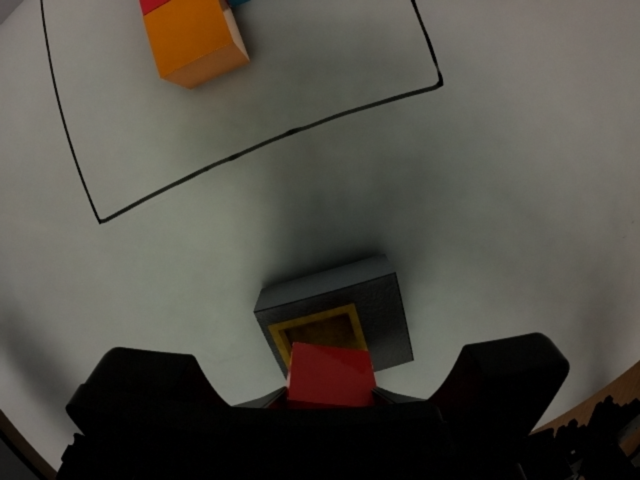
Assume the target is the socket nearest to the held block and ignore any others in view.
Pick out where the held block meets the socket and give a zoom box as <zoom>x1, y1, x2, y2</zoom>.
<zoom>230, 250, 400, 420</zoom>
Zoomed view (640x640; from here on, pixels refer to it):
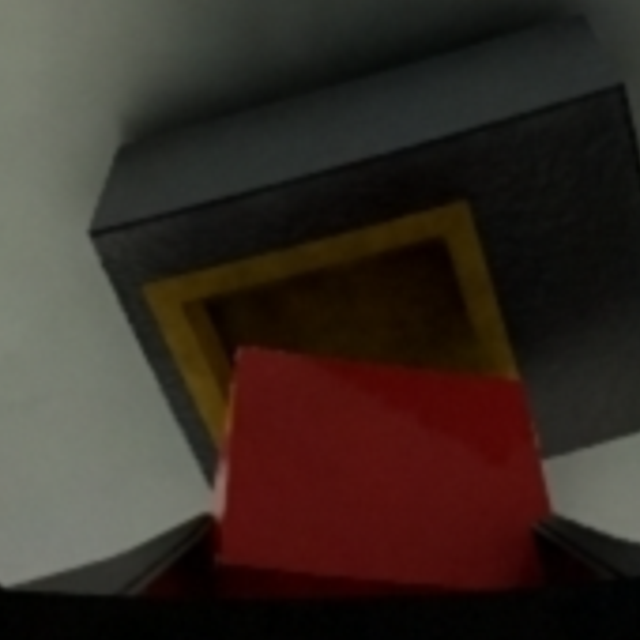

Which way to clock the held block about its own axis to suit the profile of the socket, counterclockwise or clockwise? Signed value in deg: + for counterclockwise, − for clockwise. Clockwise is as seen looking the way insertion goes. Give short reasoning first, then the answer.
Across its leading end, its midline runs from [220, 448] to [487, 478]
Matched to the socket, that would run from [227, 493] to [488, 433]
So it's rolled about 27° clockwise
Answer: +27

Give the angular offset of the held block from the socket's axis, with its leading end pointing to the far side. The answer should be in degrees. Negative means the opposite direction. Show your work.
If it were straight, the held block would be seen about 42° from end-on
It's seen about 44° from end-on
Its back end leans 44 - 42 = 2° to the far side, so its leading end points to the near side
Answer: -2

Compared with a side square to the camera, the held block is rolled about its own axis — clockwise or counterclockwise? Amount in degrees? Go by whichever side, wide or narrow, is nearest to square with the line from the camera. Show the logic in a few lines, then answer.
Across its leading end, its midline runs from [220, 448] to [487, 478]
Square to the camera, that would run from [220, 469] to [492, 458]
So it's rolled about 12° clockwise
Answer: 12° clockwise

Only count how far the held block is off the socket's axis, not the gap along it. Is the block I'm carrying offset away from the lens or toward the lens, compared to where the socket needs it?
It's offset away from the lens.

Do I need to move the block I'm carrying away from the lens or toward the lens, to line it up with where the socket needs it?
I need to move it toward the lens.

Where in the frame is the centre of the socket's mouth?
[349, 375]

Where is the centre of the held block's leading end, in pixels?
[356, 465]

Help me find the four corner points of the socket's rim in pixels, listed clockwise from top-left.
[179, 303], [443, 234], [507, 435], [267, 493]

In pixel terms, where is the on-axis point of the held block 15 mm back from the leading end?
[359, 539]

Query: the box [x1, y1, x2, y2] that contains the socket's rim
[179, 234, 507, 493]

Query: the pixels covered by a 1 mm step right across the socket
6.3

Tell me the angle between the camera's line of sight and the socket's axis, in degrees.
37

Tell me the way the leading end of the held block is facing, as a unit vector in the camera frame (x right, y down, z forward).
[-0.02, -0.33, 0.94]

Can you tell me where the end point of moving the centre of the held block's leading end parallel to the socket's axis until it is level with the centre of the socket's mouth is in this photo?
[353, 384]

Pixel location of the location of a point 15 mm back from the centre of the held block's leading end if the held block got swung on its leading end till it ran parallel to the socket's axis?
[358, 537]
